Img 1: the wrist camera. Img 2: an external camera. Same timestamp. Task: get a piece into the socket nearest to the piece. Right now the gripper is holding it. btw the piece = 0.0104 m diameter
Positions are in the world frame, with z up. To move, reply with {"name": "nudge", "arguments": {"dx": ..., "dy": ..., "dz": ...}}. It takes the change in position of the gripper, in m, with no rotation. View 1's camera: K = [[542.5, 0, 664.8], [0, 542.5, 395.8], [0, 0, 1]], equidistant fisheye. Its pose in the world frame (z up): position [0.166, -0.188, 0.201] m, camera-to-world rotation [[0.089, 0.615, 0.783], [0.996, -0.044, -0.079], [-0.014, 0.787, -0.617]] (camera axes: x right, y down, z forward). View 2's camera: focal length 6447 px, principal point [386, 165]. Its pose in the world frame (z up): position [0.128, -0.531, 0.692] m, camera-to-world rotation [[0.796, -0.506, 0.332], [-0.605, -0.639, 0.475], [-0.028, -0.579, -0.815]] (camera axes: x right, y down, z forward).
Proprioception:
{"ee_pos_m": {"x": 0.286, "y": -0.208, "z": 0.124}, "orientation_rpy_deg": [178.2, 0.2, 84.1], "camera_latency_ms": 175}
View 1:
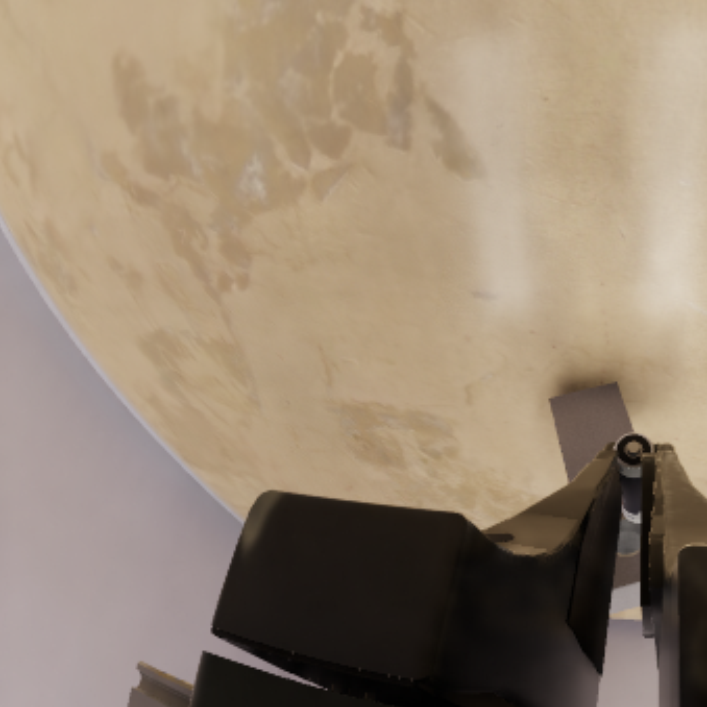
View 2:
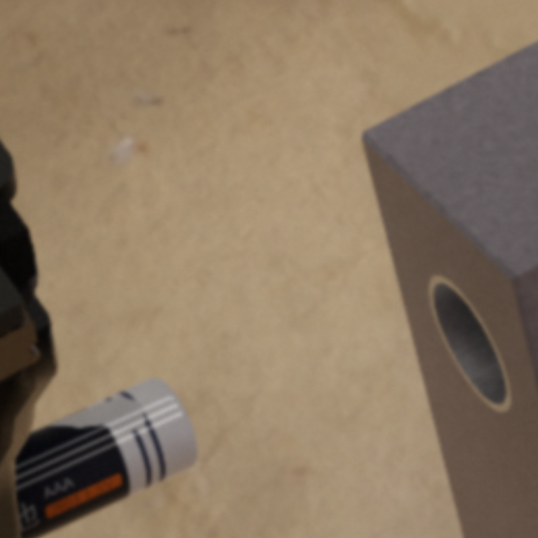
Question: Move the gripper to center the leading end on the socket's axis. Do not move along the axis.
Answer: {"name": "nudge", "arguments": {"dx": -0.001, "dy": -0.006, "dz": -0.004}}
